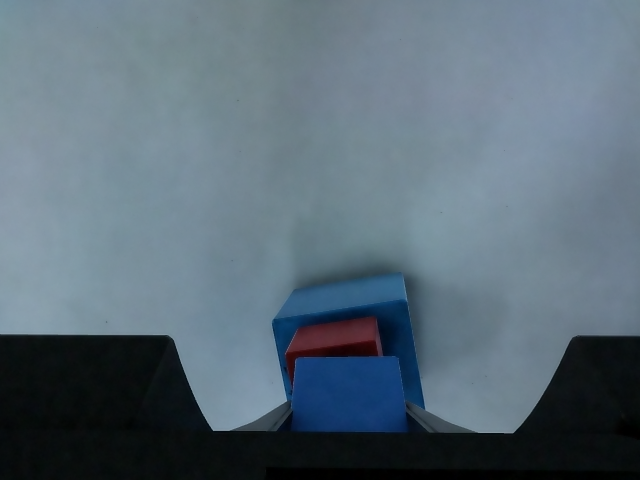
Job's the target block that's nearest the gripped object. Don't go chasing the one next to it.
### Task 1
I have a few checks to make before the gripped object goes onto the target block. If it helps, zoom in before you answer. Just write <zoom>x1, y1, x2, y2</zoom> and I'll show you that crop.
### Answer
<zoom>260, 260, 480, 480</zoom>
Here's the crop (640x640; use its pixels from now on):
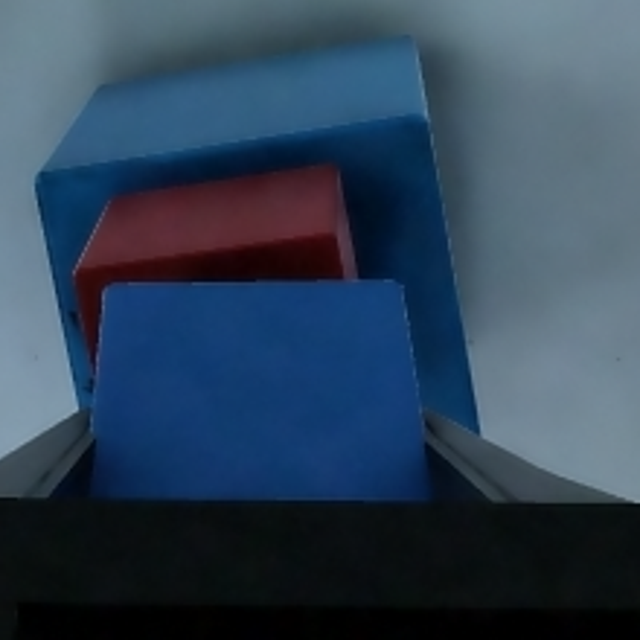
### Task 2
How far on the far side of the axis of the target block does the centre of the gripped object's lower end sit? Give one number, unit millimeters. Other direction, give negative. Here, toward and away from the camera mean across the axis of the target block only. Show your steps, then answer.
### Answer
Leading end at (254, 389), target block at (227, 386)
Gap along the axis ≈ 6.0 mm
Pushed straight on, it lands at (257, 366)
Its miss has a component of 25.2 px closer to the camera
Scale that way ≈ 8.93 px/mm
Offset = 25.2 / 8.93 = 2.8 mm
Final answer: -2.8
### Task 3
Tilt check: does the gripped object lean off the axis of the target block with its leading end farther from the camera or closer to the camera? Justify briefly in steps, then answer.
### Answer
Leading end at (254, 389)
10 mm back along its center line: (255, 463)
If it were straight, that would be at (247, 432)
The difference has a component of 31.5 px farther from the camera
At about 9.75 px/mm, that's 31.5 / 9.75 = 3.2 mm
Its back end leans asin(3.2 / 10) = 19° that way, so its leading end points closer to the camera
Final answer: closer
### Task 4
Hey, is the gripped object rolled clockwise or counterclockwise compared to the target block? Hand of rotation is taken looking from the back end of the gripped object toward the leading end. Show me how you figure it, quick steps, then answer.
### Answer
Across its leading end, its midline runs from (110, 390) to (398, 388)
Matched to the target block, that would run from (114, 409) to (396, 369)
So it's rolled about 10° clockwise
Final answer: clockwise
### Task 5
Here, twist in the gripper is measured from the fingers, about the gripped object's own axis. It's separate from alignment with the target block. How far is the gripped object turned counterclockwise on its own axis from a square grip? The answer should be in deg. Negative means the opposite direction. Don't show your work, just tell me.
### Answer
1
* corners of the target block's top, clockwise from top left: (69, 270), (337, 232), (385, 501), (122, 533)
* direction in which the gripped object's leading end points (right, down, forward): [0.03, -0.47, 0.88]
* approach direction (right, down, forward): [0.11, -0.14, 0.98]
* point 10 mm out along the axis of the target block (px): (219, 426)
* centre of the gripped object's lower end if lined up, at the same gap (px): (223, 410)
